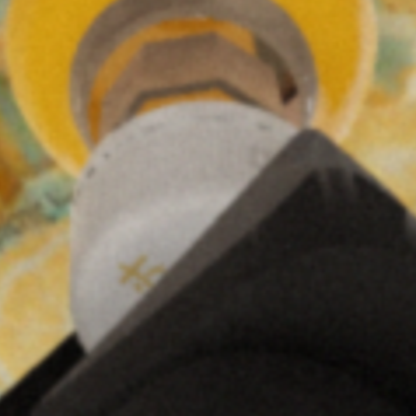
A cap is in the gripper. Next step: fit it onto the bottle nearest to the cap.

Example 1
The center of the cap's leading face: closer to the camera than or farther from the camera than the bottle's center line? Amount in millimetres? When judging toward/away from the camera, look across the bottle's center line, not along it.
0.3 mm farther
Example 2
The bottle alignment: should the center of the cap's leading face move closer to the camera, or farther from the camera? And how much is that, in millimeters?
0.3 mm closer
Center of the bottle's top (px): [197, 169]
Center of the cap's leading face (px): [204, 213]
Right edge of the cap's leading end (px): [335, 203]
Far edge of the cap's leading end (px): [209, 314]
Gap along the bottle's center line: 10.5 mm
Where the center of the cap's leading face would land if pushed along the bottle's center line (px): [201, 171]
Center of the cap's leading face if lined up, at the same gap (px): [199, 211]
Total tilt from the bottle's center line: 3.5°
